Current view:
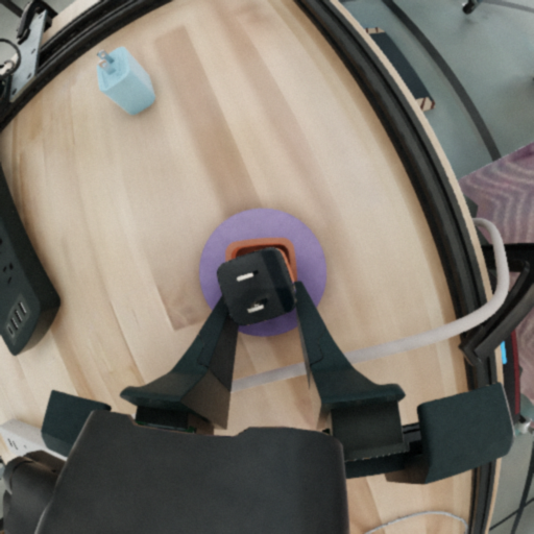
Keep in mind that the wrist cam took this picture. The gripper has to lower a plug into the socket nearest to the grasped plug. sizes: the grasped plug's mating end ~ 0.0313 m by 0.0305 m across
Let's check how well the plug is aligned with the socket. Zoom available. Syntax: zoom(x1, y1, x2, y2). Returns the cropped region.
zoom(170, 210, 320, 360)
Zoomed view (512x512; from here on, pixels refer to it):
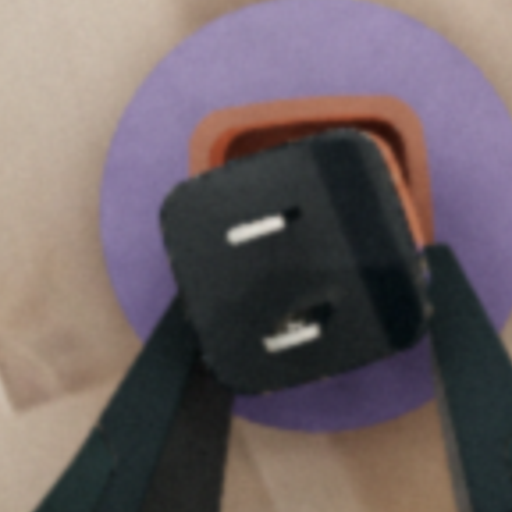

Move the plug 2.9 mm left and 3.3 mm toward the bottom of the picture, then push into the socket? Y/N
No. That move goes the wrong way. Twist the plug 14° clockwise, as seen from its tail end. Move the plug 2.9 mm left and 3.3 mm toward the top of the picture. Then slide it straight in.

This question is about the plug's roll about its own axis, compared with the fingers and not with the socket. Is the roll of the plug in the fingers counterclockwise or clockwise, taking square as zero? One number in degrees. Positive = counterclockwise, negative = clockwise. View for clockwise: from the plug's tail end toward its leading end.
13
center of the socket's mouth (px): x=310, y=216
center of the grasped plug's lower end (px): x=324, y=237
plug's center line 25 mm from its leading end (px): x=305, y=254
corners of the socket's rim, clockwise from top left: x=203, y=125, x=405, y=109, x=418, y=309, x=218, y=320
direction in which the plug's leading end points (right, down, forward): [0.10, -0.05, 0.99]
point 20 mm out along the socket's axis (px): x=293, y=224
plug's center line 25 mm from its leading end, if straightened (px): x=305, y=251
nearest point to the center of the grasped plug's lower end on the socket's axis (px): x=307, y=217
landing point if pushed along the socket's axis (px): x=326, y=236
